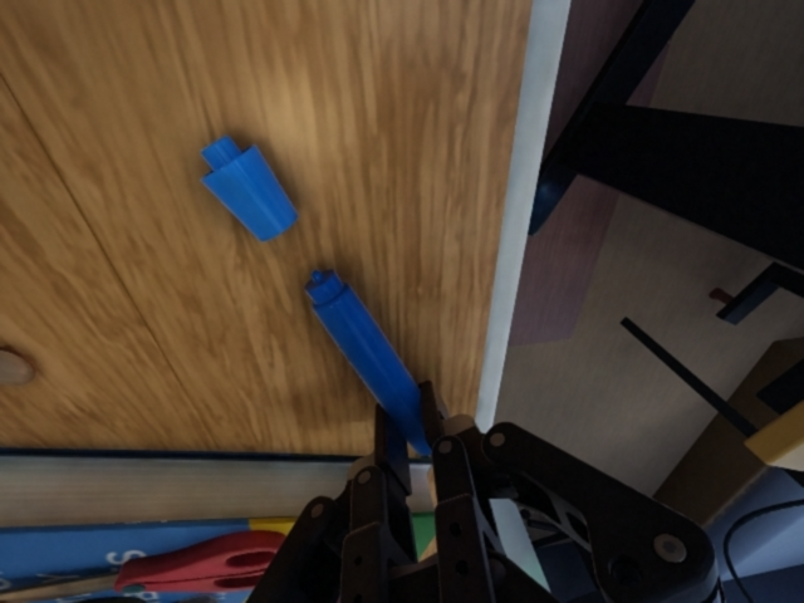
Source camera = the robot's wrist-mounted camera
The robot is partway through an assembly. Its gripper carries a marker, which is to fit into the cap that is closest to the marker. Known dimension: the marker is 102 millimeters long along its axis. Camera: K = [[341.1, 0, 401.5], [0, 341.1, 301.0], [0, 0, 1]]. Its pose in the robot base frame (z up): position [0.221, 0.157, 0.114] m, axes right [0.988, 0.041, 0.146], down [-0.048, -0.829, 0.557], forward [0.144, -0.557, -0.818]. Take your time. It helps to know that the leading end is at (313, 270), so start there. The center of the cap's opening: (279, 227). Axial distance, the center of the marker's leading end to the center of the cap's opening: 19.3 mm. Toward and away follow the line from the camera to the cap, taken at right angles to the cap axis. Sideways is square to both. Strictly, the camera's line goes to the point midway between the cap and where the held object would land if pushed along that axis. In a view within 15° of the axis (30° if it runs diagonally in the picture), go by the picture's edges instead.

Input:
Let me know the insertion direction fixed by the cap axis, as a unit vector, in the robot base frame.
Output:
[-0.48, 0.88, 0.00]

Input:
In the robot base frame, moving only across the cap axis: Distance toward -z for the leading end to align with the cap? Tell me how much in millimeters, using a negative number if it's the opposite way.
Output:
-3

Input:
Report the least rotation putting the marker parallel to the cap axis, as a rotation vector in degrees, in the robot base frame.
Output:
[5, 3, 1]

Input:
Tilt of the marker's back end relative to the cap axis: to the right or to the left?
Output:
left

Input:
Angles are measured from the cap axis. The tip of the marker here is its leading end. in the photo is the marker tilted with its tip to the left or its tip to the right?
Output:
right

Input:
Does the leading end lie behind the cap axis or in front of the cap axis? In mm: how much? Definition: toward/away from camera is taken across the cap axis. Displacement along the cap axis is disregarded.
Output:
behind, 4 mm

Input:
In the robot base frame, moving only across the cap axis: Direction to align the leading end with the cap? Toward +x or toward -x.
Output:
+x

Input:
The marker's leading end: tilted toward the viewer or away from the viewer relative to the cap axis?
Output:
away

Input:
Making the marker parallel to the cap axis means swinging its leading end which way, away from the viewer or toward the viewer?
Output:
toward

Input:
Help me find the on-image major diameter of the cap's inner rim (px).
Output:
42 px

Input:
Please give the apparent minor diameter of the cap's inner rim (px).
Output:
10 px

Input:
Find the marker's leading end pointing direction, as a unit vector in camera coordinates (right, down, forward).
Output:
[-0.44, -0.77, -0.47]

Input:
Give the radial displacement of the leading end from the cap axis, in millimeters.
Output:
4 mm
